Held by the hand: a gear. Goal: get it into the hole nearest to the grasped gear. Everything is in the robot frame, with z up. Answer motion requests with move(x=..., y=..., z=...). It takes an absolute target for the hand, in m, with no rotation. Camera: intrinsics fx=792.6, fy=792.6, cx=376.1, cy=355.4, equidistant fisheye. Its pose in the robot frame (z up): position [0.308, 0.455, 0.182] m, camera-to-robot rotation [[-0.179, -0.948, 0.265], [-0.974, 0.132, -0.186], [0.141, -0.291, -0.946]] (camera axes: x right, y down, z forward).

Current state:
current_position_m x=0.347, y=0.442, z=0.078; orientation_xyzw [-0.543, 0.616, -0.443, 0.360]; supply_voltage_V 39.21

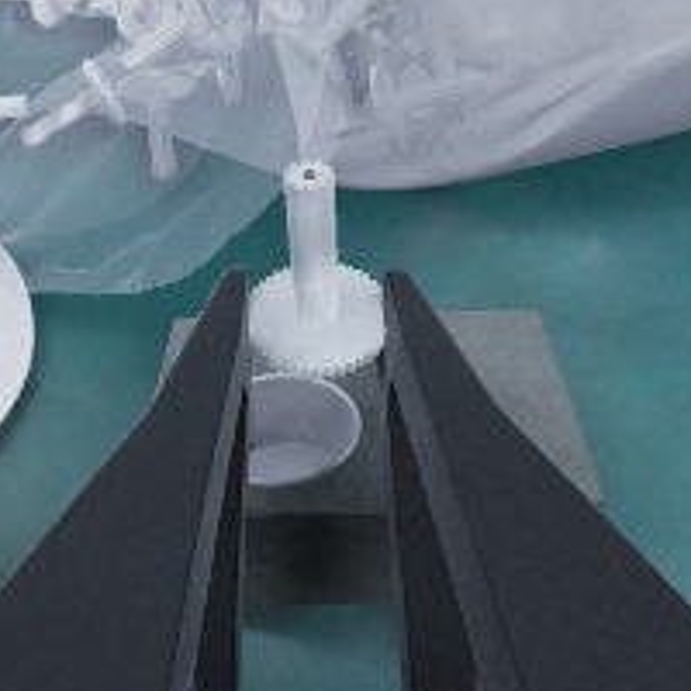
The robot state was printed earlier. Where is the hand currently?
x=0.347, y=0.442, z=0.078

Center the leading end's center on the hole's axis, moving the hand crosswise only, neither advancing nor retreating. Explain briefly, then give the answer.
Now at x=0.347, y=0.442, z=0.078
Move by x=0.005, y=0.006, z=-0.004
x: 0.347 + 0.005 = 0.352
y: 0.442 + 0.006 = 0.448
z: 0.078 - 0.004 = 0.074
So: move(x=0.352, y=0.448, z=0.074)

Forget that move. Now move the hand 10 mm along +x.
move(x=0.357, y=0.442, z=0.078)
